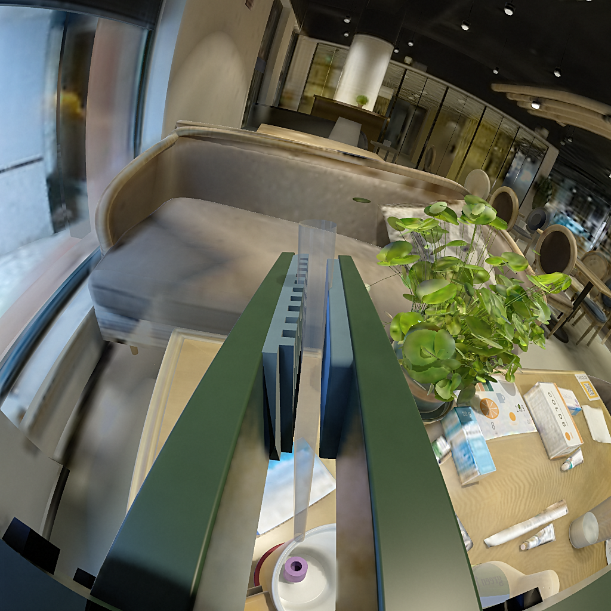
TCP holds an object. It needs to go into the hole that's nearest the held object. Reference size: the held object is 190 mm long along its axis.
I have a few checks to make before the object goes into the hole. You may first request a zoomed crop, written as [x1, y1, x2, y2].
[230, 500, 330, 600]
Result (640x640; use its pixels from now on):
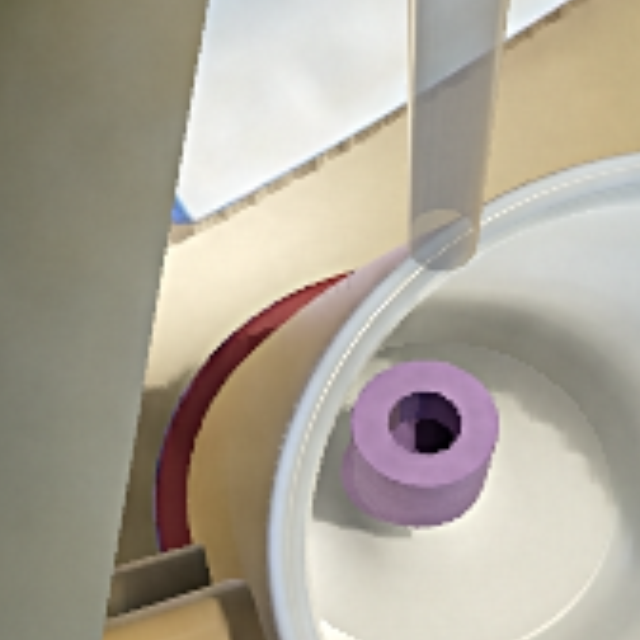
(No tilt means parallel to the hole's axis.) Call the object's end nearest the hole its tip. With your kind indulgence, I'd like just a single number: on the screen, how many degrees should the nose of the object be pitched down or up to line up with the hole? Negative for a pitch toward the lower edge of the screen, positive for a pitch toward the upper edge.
-3°
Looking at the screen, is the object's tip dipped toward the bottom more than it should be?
No
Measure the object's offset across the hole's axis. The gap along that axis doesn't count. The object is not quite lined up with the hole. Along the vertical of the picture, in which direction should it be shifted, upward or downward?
Downward
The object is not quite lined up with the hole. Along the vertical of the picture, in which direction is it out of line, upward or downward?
Upward
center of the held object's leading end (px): (442, 240)
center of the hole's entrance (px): (425, 422)
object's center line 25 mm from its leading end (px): (446, 174)
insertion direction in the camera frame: [-0.04, 0.89, 0.46]
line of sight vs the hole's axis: 12°
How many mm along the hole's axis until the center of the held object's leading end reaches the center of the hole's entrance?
Hard to tell from nearly end-on: probably 64 to 93 mm. A look from the side would settle it.
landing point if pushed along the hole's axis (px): (426, 398)
